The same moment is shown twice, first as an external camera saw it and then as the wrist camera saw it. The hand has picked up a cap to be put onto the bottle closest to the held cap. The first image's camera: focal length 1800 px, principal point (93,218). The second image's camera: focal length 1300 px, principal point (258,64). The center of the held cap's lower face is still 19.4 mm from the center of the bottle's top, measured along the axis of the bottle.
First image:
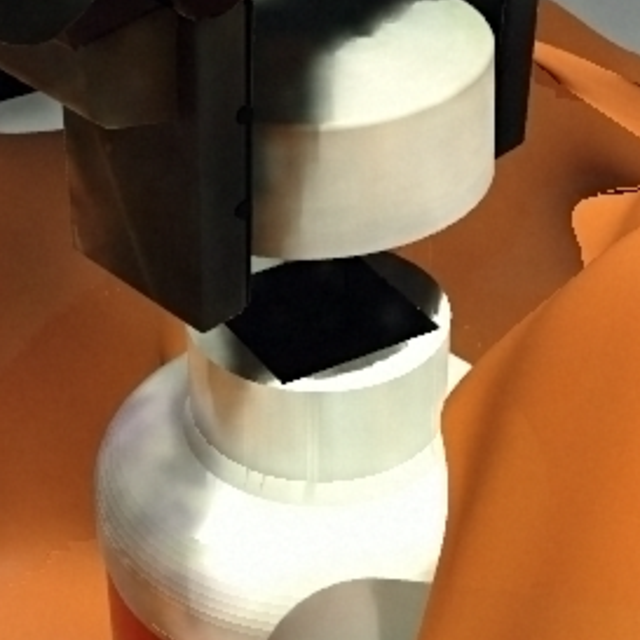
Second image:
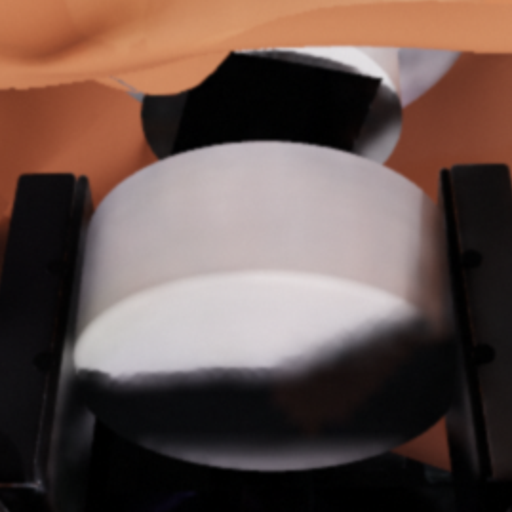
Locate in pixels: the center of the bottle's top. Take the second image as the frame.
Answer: (271,122)
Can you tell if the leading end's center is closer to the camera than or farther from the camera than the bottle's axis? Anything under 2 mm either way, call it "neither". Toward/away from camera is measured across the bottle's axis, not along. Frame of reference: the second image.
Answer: neither
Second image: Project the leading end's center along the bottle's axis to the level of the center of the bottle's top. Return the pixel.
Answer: (271,123)
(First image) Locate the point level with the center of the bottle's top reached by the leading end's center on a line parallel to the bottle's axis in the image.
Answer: (315,309)
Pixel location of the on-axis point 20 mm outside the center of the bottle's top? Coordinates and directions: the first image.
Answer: (316,163)
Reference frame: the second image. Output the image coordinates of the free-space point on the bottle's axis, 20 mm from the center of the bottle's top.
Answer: (268,259)
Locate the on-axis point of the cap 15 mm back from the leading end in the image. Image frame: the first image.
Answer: (308,44)
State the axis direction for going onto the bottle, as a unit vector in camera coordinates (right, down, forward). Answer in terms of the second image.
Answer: [0.02, -0.70, 0.71]
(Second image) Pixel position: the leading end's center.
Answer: (268,256)
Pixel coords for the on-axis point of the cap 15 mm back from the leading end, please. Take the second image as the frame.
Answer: (266,382)
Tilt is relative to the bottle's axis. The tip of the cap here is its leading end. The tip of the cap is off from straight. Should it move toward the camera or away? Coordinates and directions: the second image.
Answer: away
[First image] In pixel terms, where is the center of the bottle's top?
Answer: (316,311)
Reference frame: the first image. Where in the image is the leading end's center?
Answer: (314,167)
